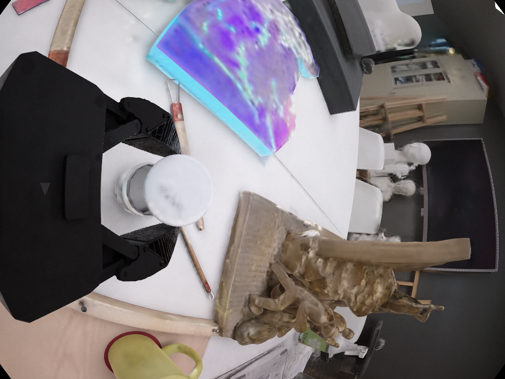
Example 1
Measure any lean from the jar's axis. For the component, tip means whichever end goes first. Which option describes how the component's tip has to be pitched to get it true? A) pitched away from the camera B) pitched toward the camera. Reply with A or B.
B
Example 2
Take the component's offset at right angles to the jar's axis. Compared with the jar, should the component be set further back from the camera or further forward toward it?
Further forward
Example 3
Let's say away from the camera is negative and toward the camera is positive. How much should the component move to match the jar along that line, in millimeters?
+6 mm
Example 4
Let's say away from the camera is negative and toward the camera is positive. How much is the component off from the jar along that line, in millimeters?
-6 mm
